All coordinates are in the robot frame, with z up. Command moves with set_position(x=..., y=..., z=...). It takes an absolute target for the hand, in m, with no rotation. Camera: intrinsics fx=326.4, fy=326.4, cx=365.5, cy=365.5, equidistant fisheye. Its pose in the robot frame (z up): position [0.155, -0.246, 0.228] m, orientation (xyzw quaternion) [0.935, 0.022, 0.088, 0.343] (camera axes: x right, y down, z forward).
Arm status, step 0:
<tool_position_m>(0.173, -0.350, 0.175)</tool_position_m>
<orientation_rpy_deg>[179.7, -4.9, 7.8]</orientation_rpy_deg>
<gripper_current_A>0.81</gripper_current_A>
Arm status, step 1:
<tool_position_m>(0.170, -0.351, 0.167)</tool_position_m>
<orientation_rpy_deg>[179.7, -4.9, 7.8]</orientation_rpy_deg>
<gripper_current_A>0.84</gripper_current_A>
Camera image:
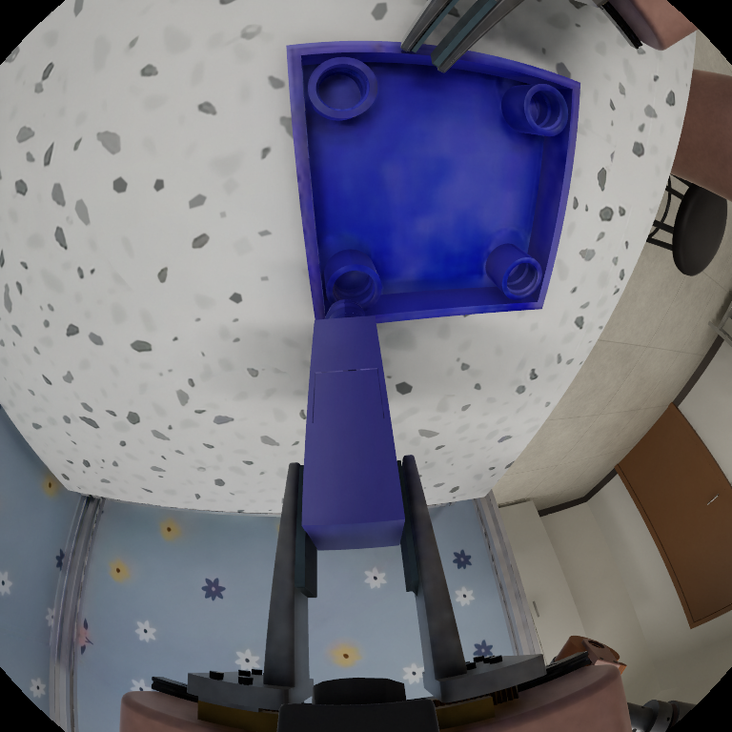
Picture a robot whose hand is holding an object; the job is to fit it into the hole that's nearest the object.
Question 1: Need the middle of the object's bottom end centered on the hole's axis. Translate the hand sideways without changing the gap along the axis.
set_position(x=0.175, y=-0.339, z=0.167)

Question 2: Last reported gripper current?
0.84 A

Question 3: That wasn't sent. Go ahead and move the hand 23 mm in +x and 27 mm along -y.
set_position(x=0.193, y=-0.378, z=0.167)
